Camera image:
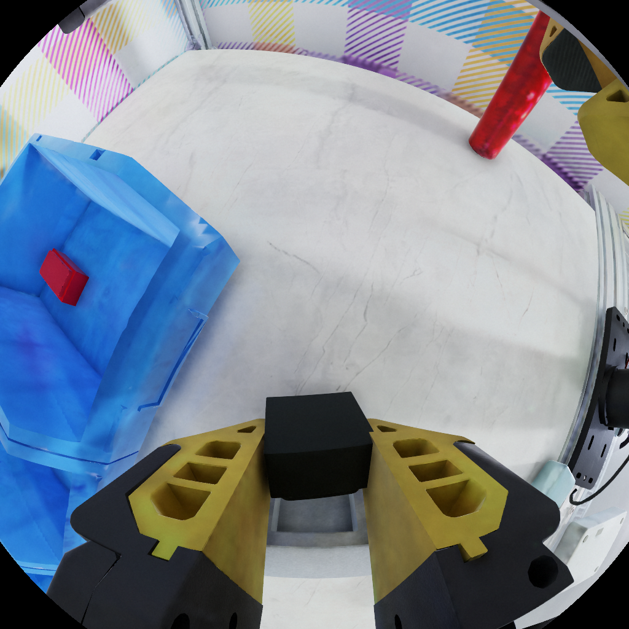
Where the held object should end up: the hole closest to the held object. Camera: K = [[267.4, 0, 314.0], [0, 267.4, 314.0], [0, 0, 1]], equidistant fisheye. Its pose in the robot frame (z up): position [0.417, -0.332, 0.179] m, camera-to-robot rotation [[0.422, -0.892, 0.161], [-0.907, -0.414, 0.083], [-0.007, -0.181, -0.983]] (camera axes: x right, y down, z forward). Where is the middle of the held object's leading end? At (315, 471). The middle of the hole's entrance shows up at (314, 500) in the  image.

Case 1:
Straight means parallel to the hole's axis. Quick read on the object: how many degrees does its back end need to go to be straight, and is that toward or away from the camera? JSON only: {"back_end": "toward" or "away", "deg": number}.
{"back_end": "toward", "deg": 3}
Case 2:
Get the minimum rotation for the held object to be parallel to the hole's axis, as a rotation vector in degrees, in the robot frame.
[1, -3, 0]
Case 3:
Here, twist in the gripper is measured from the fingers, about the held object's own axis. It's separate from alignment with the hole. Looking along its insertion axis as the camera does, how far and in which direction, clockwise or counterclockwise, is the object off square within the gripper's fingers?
It's 8° counterclockwise off square in the fingers.
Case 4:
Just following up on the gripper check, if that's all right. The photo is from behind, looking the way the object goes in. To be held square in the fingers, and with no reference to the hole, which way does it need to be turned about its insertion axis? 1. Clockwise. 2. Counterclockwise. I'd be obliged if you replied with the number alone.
1
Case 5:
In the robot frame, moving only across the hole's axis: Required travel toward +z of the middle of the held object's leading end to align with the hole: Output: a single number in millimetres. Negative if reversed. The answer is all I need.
-1.7
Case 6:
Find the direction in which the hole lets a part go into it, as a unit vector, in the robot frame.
[-0.82, -0.39, -0.43]
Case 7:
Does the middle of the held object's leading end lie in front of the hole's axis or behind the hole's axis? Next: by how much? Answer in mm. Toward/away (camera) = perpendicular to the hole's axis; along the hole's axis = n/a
1.9 mm in front
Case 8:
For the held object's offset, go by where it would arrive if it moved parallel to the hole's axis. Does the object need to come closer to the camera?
No.
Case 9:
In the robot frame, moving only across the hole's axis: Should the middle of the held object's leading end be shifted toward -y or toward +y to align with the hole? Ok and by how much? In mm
1.0 mm +y
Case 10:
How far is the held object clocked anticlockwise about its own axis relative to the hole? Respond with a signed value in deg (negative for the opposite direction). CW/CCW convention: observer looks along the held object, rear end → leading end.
8
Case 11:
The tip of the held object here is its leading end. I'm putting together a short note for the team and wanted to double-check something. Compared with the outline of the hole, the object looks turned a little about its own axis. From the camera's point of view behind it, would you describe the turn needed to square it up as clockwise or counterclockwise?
Clockwise
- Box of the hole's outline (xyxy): [270, 471, 358, 530]
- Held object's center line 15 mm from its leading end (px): (315, 440)
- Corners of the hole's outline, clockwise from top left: (279, 471), (350, 471), (358, 530), (270, 530)
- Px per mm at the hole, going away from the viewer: 1.8
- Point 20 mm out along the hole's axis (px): (313, 470)
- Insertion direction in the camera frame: [0.01, 0.97, 0.26]
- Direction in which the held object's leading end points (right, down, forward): [0.01, 0.98, 0.20]
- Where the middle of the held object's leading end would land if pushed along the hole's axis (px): (316, 503)
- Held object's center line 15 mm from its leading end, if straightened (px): (315, 442)
